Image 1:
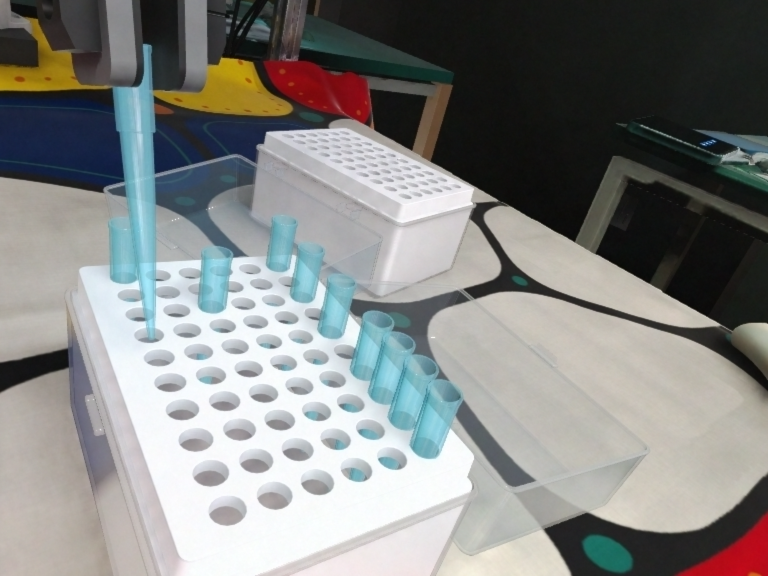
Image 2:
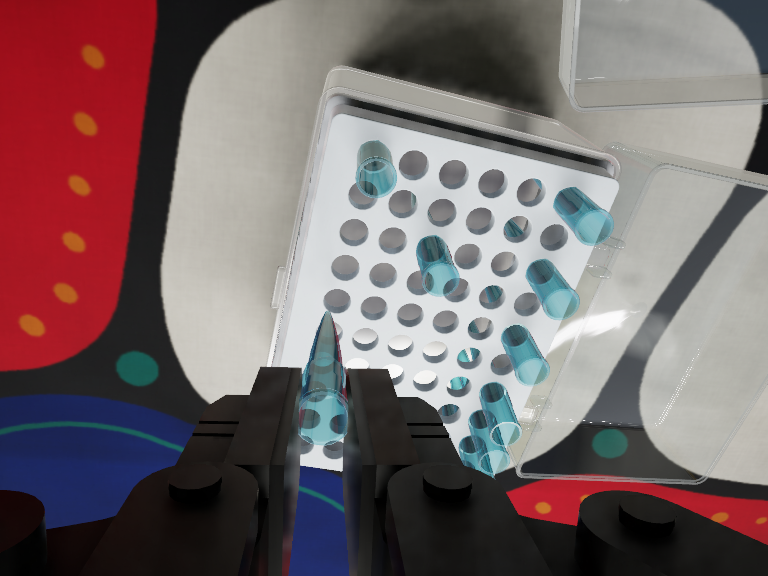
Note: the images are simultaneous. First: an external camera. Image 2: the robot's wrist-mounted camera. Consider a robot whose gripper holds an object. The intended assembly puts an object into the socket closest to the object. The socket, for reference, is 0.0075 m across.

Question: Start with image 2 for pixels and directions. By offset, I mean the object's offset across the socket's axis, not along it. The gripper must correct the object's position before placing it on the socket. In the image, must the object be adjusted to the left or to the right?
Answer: To the right

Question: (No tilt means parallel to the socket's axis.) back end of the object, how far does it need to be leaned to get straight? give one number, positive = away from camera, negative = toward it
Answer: +16.3°

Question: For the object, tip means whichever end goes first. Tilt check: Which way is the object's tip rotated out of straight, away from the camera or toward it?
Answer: The tip is rotated 16.3° away from the camera.

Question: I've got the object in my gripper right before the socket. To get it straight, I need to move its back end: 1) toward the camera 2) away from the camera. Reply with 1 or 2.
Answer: 2
